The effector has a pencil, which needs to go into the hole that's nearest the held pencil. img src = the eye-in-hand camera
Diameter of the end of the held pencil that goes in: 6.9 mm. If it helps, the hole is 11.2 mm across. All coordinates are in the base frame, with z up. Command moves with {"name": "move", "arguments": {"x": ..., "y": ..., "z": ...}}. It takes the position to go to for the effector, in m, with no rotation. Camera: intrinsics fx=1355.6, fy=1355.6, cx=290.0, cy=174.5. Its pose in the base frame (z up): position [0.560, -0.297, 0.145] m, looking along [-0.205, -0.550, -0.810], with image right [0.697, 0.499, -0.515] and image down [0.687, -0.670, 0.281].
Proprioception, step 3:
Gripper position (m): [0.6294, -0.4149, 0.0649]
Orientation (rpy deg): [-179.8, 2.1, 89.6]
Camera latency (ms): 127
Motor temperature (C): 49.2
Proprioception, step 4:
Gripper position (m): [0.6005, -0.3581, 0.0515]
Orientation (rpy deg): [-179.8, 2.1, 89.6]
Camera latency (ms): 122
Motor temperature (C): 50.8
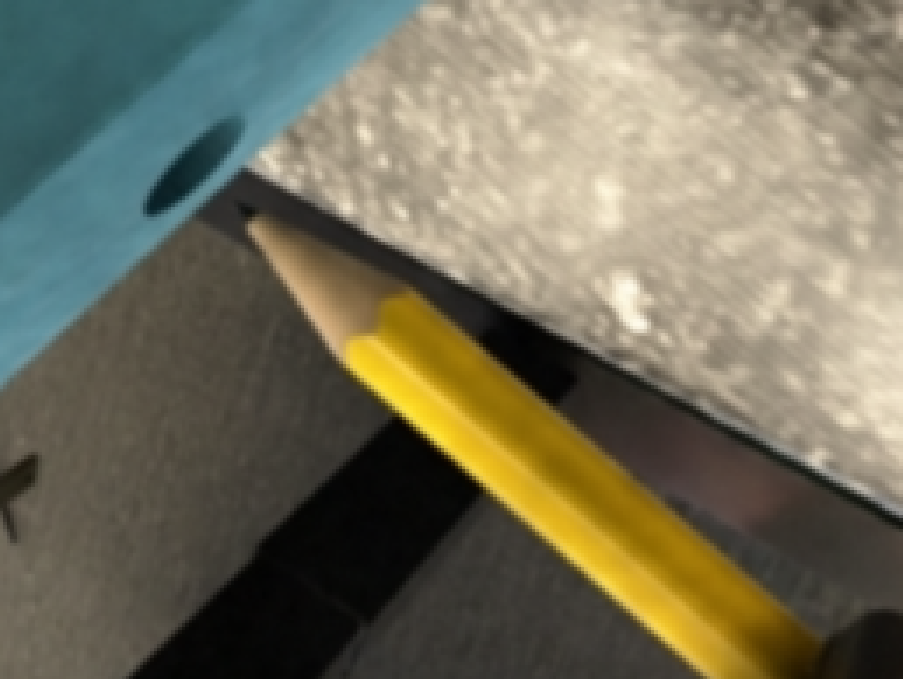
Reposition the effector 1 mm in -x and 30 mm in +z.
{"name": "move", "arguments": {"x": 0.5995, "y": -0.3581, "z": 0.0815}}
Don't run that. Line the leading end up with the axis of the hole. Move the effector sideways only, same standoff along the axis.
{"name": "move", "arguments": {"x": 0.6005, "y": -0.3598, "z": 0.0493}}
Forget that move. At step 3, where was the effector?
[0.6294, -0.4149, 0.0649]
